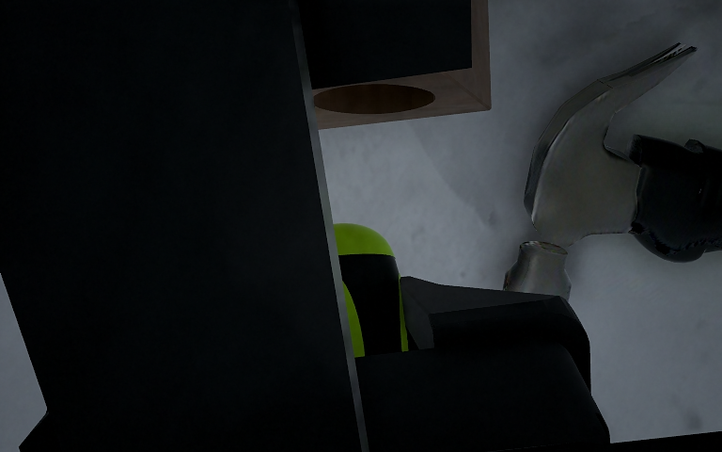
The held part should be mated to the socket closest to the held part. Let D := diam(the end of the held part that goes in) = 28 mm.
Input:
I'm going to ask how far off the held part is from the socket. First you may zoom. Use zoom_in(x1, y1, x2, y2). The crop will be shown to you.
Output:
zoom_in(190, 0, 550, 360)
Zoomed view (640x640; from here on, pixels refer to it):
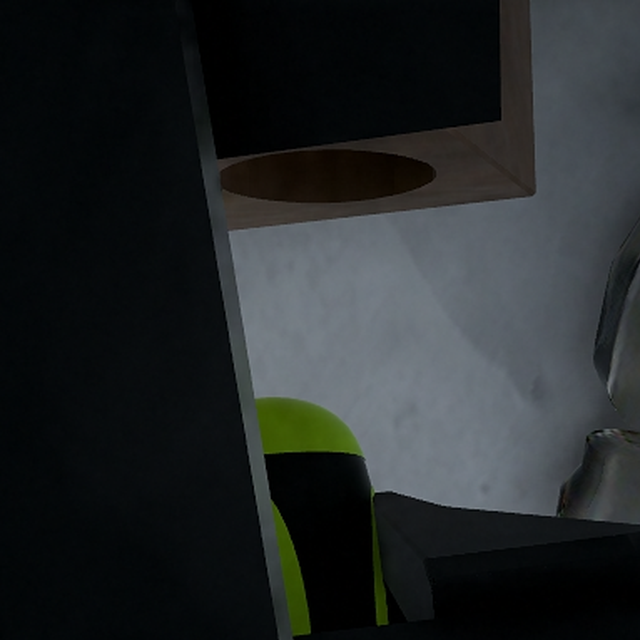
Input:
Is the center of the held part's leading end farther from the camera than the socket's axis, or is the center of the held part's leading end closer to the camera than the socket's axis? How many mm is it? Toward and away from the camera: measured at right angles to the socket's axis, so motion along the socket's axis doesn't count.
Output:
Farther, 4.0 mm
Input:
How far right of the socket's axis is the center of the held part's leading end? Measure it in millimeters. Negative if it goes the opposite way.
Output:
-8.9
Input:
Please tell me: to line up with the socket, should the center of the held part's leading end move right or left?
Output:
Right
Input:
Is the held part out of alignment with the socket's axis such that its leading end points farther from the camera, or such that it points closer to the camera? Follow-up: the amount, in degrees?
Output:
Farther, 8°
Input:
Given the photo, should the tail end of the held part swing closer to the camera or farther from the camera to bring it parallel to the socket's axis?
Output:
Farther
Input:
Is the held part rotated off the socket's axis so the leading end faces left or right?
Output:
Left
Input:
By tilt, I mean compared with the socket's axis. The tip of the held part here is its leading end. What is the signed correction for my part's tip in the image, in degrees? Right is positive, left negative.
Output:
4°
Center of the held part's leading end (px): [262, 399]
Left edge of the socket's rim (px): [213, 180]
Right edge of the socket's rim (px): [436, 176]
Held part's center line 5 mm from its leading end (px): [265, 436]
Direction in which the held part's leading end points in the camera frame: [-0.10, -0.98, 0.20]
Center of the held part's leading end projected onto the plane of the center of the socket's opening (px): [258, 186]
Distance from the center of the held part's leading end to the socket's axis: 9.7 mm
